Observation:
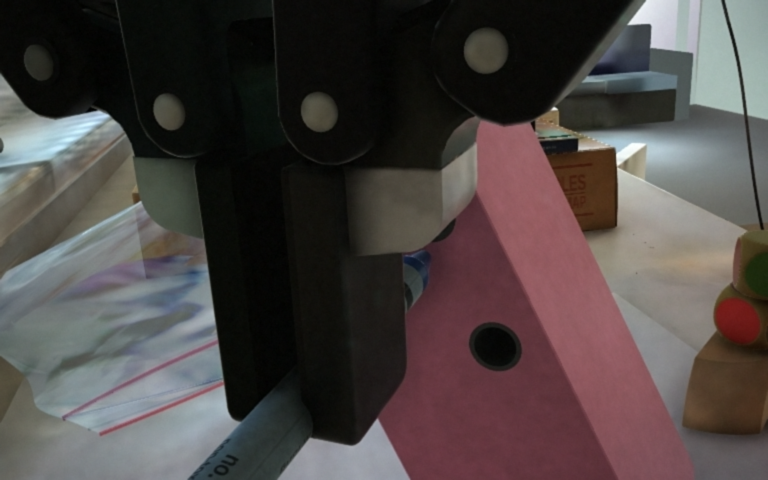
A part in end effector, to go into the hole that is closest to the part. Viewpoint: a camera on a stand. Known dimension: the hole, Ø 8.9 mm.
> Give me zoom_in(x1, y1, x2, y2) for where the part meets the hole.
zoom_in(340, 130, 540, 330)
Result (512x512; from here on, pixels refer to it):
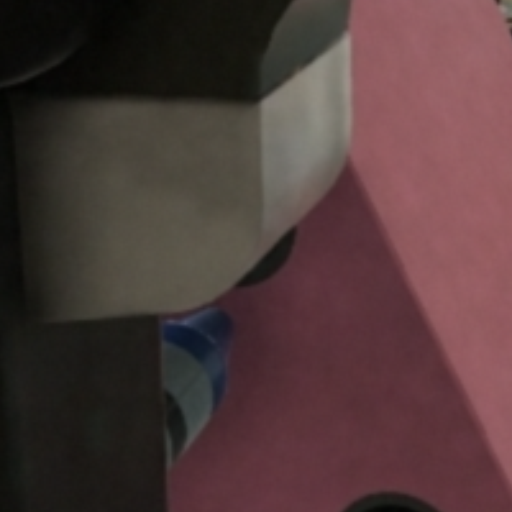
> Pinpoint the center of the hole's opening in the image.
[228, 220]
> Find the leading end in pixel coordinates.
[218, 323]
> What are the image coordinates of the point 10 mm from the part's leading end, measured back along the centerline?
[174, 374]
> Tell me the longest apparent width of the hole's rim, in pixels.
113
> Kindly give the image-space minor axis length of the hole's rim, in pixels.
101
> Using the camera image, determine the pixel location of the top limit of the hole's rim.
[229, 166]
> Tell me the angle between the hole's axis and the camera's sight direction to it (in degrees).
26
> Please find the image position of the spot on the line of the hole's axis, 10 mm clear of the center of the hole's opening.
[183, 258]
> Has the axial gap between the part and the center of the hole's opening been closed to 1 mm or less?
no
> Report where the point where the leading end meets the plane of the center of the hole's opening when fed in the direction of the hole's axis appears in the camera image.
[234, 307]
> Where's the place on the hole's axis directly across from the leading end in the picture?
[212, 234]
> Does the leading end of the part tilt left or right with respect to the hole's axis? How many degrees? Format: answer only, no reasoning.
1° left
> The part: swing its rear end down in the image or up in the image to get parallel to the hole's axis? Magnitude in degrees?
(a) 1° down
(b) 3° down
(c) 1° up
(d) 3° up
d
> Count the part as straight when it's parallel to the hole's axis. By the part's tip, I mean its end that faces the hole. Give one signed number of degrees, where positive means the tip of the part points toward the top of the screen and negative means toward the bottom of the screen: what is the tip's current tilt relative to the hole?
3
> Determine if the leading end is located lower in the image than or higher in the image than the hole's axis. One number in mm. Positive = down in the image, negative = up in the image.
+7.2
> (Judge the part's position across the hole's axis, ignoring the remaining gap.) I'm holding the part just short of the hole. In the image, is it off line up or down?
down
